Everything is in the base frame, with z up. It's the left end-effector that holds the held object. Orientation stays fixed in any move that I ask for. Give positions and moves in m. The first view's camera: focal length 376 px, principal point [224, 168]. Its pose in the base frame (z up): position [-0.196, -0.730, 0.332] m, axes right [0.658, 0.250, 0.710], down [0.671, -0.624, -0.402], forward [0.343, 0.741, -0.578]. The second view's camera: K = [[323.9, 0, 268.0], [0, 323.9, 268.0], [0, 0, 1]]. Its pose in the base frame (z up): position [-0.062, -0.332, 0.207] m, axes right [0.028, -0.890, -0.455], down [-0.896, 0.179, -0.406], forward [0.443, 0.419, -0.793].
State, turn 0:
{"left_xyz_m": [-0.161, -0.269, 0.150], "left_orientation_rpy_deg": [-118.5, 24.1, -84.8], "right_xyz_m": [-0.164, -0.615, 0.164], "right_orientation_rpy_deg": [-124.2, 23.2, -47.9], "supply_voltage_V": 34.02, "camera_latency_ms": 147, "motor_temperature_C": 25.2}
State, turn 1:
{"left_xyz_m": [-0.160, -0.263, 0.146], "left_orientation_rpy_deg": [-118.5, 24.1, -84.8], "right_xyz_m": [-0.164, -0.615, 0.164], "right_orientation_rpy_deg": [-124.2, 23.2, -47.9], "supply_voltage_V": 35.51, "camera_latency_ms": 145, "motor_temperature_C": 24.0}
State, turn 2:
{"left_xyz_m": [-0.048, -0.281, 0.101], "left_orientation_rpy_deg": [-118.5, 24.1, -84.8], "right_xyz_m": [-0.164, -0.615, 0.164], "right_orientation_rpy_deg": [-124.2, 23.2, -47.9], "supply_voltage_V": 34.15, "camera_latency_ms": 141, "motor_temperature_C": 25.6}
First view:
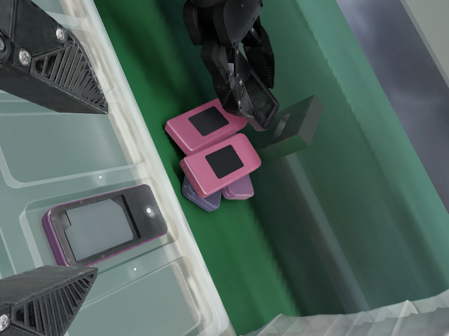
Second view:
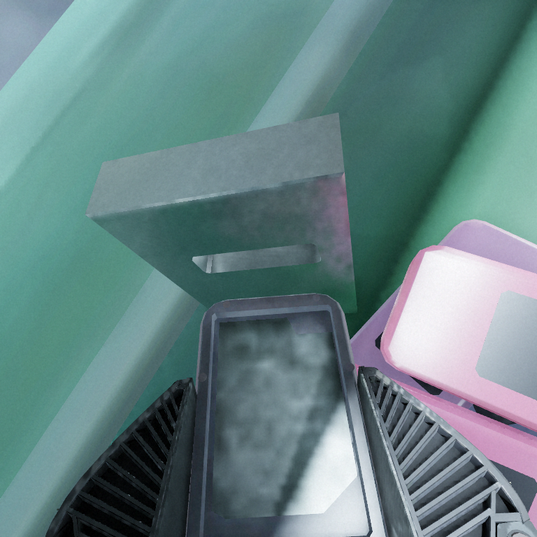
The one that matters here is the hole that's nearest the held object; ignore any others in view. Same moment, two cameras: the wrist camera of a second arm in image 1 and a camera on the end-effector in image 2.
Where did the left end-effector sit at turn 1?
[-0.160, -0.263, 0.146]
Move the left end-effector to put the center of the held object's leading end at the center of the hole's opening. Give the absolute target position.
[-0.028, -0.275, 0.104]
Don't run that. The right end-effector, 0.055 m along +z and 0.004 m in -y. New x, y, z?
[-0.164, -0.619, 0.219]
